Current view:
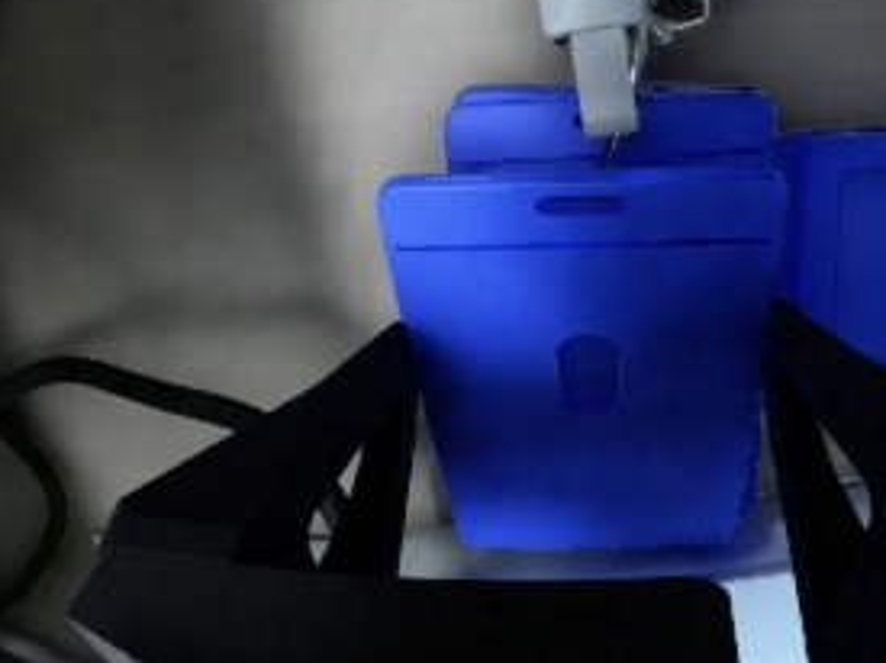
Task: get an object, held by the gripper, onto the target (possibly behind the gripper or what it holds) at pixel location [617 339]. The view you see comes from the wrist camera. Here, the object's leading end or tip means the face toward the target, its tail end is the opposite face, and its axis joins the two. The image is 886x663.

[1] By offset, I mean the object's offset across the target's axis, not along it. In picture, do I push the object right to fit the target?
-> Yes
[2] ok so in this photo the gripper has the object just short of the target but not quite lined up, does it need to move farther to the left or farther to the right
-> farther to the right
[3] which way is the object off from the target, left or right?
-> left
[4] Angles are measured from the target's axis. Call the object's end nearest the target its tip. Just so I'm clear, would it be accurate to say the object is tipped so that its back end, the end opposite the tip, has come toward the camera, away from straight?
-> No
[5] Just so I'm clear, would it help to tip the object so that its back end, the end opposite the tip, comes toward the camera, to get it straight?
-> Yes
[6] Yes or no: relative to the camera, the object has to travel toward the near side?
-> Yes
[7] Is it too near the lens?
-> No
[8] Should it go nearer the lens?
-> Yes
